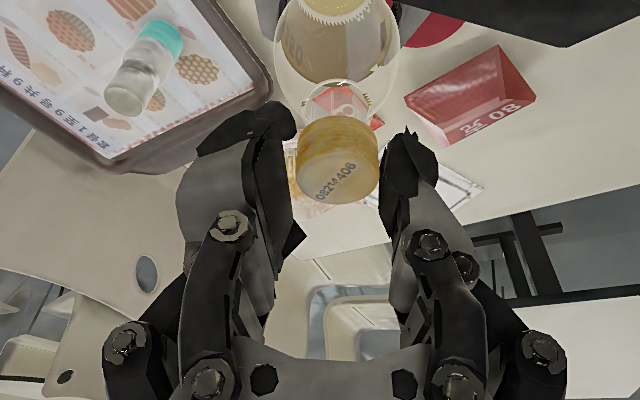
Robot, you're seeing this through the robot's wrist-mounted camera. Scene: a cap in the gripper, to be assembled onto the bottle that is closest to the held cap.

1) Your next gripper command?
Move the cap 3.3 mm away from the camera. Then guide it straight on.

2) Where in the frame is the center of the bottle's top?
(337, 136)

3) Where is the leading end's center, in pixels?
(337, 145)

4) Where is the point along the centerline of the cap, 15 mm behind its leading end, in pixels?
(337, 177)

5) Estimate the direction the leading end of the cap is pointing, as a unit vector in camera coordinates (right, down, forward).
[0.03, -0.80, 0.60]

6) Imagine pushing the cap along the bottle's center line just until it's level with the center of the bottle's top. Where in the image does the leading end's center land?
(337, 130)
